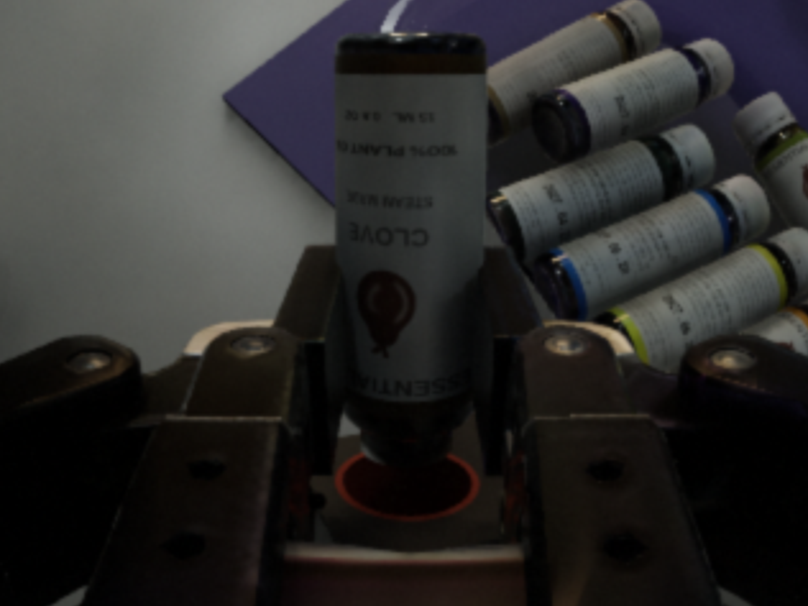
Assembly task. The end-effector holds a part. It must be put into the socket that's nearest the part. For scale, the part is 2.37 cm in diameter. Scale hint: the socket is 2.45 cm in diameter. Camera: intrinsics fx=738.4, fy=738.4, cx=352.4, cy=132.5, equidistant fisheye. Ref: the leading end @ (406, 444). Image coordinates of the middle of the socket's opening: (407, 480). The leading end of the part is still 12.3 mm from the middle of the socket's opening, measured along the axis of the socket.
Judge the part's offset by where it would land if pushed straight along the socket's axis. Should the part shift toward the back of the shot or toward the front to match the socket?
Toward the back
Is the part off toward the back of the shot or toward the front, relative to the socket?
Toward the front
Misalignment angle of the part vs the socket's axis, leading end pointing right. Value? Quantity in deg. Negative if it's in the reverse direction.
+1
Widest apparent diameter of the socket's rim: 129 px
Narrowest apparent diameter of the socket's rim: 67 px
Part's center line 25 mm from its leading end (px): (409, 312)
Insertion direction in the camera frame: [-0.02, 1.00, 0.09]
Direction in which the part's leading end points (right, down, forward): [0.00, 0.99, 0.10]
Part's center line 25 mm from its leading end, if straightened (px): (412, 312)
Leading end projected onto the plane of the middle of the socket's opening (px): (403, 501)
